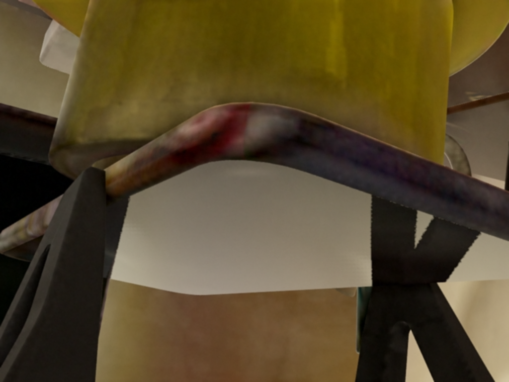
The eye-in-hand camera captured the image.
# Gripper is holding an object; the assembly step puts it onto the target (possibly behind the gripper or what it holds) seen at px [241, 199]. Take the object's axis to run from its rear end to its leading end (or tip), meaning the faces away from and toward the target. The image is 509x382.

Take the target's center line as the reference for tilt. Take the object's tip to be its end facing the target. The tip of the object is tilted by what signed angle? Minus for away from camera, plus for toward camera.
-5°
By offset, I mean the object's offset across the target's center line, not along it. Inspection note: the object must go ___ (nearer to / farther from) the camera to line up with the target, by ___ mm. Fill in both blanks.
Nearer to, 6 mm
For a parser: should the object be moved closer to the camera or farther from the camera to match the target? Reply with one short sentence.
It should be moved closer to the camera.
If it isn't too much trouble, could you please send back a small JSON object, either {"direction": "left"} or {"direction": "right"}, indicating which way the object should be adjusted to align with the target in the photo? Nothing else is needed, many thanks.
{"direction": "right"}
